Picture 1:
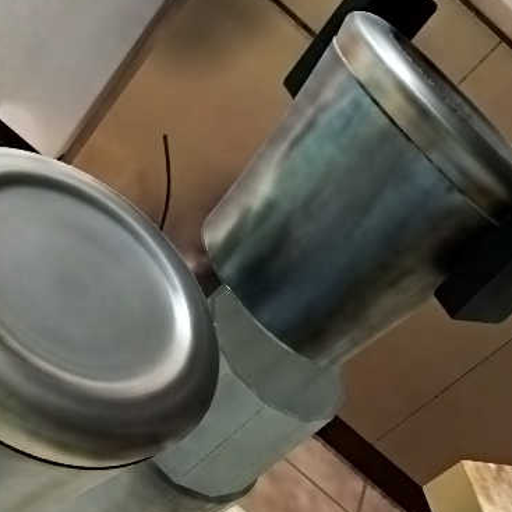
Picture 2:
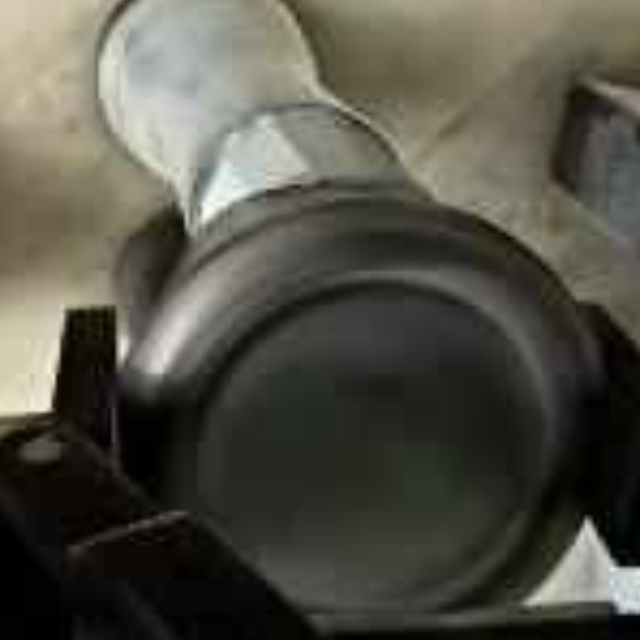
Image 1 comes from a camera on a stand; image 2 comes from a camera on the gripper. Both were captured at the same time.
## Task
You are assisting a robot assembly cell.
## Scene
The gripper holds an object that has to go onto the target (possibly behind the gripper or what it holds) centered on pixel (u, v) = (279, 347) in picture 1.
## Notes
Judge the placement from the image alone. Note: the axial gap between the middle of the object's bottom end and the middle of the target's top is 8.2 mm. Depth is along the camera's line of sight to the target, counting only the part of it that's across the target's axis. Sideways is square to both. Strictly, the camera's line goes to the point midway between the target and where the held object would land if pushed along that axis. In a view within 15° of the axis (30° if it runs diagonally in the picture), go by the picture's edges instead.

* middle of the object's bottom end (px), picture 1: x=275, y=289
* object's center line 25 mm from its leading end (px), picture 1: x=348, y=220
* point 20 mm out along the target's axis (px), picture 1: x=332, y=299
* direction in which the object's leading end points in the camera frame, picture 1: [-0.66, 0.64, 0.38]
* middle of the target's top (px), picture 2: x=352, y=287
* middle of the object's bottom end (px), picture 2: x=301, y=323
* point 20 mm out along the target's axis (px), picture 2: x=386, y=337
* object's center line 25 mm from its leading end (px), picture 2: x=325, y=370
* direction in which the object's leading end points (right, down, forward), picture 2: [-0.01, -0.32, 0.95]
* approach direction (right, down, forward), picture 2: [-0.11, -0.46, 0.88]
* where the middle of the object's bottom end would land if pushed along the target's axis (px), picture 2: x=290, y=303
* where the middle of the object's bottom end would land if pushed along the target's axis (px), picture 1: x=255, y=309
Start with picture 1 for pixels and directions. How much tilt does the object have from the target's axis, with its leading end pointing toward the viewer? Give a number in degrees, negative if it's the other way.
11
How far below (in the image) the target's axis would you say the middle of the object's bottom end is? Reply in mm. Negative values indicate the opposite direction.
-11.0
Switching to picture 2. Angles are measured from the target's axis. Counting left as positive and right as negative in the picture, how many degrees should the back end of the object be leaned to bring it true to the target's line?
-6°
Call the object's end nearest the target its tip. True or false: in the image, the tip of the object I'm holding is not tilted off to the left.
True
